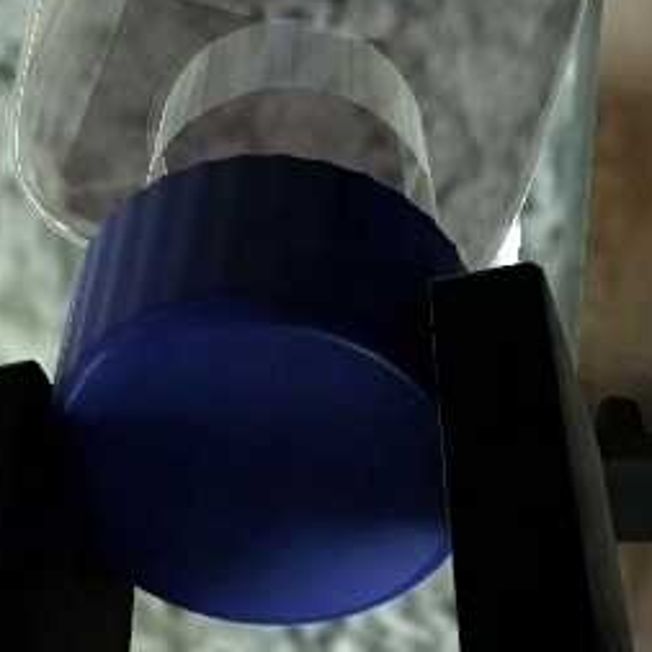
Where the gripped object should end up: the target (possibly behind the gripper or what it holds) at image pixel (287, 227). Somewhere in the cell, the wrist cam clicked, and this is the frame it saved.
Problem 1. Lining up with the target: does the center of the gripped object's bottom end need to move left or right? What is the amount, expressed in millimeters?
right, 0.8 mm
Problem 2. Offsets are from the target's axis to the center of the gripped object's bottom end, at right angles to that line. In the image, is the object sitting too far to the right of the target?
No
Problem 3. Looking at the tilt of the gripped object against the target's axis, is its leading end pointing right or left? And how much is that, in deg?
right, 1°
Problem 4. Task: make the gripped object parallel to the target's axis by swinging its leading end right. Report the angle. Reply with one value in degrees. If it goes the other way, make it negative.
-1
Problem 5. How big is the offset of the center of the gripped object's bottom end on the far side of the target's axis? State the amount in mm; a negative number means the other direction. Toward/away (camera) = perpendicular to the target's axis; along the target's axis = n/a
-0.1
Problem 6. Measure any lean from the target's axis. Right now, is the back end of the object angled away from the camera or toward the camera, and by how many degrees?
Away from the camera, 12 degrees
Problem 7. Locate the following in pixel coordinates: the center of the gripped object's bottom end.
(273, 324)
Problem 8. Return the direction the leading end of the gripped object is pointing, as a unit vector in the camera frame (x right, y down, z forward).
[0.10, -0.49, 0.86]
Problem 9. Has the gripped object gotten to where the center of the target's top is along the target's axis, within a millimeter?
no
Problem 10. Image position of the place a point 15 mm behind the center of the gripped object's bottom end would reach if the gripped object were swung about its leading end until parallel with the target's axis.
(268, 425)
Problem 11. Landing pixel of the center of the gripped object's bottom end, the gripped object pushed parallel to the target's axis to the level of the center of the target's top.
(277, 225)
